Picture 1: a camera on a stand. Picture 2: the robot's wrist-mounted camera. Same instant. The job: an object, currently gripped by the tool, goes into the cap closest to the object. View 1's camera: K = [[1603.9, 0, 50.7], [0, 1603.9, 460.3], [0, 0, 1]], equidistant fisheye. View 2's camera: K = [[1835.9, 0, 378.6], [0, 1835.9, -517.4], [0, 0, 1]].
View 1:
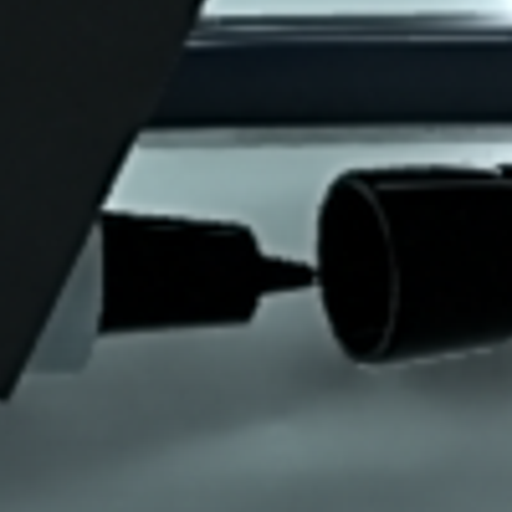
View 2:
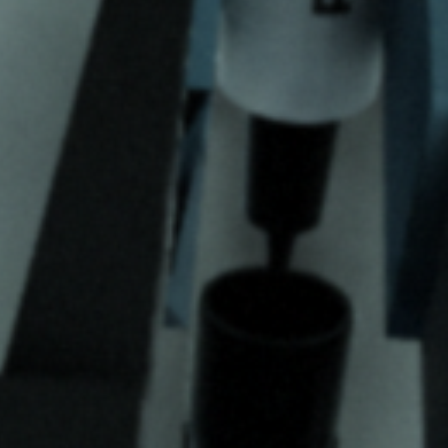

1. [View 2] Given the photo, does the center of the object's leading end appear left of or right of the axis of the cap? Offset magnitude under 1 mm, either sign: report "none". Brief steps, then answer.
Leading end at (277, 266), cap at (276, 304)
Gap along the axis ≈ 3.9 mm
Pushed straight in, it lands at (273, 304)
Its miss has a component of 3.4 px left
Scale that way ≈ 10.07 px/mm
Offset = 3.4 / 10.07 = 0.3 mm
Answer: none

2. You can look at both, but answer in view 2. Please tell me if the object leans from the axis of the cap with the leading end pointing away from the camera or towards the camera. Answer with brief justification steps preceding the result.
If it were straight, the object would be seen about 64° from end-on
It's seen about 56° from end-on
Its tail end leans 64 - 56 = 8° towards the camera, so its leading end points away from the camera
Answer: Away
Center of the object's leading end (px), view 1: (311, 275)
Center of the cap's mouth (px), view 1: (354, 269)
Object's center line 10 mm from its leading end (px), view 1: (193, 274)
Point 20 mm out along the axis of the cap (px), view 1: (114, 296)
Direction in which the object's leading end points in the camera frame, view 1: [0.96, -0.03, 0.29]
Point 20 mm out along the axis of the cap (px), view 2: (300, 108)
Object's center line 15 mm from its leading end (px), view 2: (292, 127)
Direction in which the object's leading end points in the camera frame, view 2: [-0.10, 0.98, 0.18]
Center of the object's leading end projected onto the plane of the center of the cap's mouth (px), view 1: (356, 270)

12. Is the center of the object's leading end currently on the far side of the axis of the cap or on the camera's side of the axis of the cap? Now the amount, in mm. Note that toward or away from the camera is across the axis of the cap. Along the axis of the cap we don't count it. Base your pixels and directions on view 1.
0.3 mm to the camera's side
